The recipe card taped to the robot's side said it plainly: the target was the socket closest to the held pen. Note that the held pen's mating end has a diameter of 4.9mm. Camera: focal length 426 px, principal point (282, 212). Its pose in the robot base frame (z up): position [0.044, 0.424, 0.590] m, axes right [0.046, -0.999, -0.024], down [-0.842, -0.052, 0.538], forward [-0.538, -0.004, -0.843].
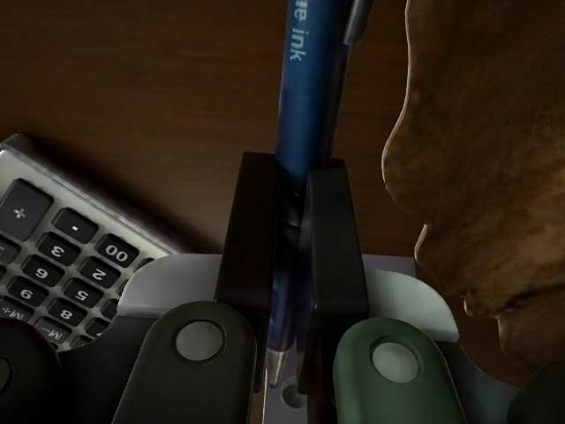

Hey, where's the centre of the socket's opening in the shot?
(296, 392)

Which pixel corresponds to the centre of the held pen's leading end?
(272, 387)

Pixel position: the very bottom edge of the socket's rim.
(296, 408)

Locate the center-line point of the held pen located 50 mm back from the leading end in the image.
(293, 226)

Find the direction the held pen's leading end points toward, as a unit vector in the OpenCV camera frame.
[-0.10, 0.86, 0.50]

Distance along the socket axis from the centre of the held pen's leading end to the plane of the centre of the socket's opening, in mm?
Can't tell exactly when looking along the axis: about 0 to 8 mm. A side view would settle it.

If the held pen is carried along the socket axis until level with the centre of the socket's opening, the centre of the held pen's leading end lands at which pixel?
(272, 389)

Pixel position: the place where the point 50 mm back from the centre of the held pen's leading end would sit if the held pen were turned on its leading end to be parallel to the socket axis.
(276, 329)

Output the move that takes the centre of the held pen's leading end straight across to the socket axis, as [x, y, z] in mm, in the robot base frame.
[-0.3, -6.3, 0.6]

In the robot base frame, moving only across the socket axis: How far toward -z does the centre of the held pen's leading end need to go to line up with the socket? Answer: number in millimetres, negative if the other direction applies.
-1

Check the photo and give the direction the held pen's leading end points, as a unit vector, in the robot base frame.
[-1.00, 0.05, 0.04]

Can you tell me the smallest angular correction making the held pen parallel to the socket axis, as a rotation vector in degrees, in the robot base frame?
[-1, -27, 3]

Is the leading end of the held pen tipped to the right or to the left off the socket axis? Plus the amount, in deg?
left, 4°

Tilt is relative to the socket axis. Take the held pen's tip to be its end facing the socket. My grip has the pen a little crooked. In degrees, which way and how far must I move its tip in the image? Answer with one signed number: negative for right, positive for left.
-4°

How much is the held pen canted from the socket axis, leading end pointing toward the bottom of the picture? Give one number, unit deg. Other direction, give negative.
+27

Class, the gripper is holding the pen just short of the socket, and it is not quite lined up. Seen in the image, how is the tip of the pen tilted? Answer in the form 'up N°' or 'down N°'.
down 27°

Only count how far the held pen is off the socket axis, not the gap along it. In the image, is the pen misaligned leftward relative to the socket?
Yes

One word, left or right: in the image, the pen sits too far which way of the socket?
left

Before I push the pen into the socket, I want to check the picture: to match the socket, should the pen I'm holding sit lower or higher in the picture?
lower

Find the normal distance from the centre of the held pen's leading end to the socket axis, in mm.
6 mm
